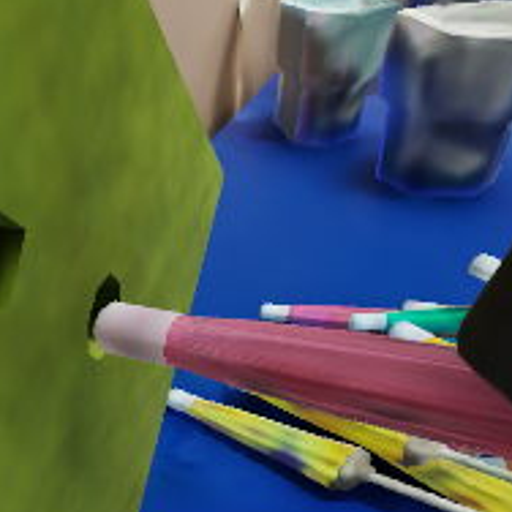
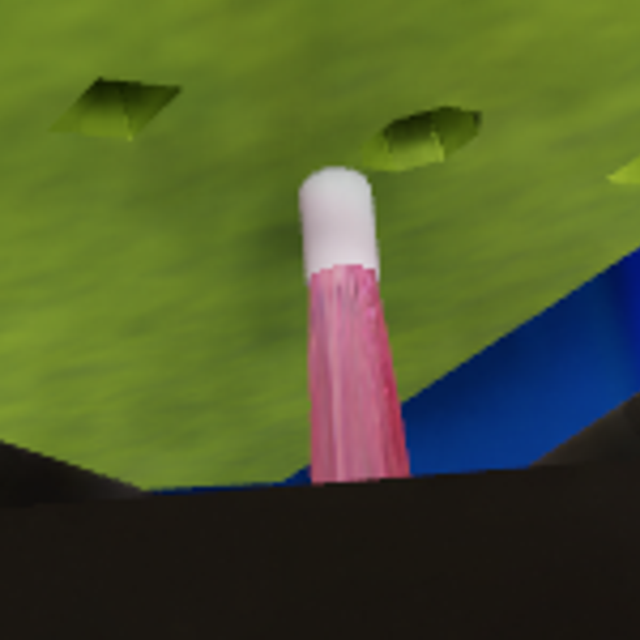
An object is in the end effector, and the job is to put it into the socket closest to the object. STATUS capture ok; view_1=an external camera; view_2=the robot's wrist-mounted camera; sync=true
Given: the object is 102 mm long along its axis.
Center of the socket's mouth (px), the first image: (104, 317)
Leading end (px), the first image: (101, 325)
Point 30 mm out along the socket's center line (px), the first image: (417, 367)
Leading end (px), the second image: (333, 177)
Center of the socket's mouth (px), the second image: (420, 139)
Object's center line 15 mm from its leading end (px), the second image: (350, 371)
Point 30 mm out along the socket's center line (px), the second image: (552, 529)
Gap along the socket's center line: 2.7 mm
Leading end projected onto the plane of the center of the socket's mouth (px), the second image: (323, 143)
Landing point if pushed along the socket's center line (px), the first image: (76, 321)
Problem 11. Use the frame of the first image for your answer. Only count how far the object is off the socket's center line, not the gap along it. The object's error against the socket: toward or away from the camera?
Toward
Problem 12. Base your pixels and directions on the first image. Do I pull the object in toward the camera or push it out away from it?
Push it out away from the camera, 8.2 mm.
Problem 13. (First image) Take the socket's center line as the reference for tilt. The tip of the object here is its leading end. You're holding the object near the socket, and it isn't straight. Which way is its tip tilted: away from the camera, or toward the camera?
away
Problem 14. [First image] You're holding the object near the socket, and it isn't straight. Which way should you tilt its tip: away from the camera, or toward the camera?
toward
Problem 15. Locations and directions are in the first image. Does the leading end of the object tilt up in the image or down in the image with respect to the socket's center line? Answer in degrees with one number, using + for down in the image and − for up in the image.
-2
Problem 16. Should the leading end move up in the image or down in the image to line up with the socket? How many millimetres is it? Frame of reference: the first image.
0.9 mm up
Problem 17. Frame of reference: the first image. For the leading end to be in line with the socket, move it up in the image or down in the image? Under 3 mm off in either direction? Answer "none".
none
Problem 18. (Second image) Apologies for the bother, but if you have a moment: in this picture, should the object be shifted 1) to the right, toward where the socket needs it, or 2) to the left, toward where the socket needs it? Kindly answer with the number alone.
1
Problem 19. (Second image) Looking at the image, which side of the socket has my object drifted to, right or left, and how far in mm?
Left, 6.8 mm
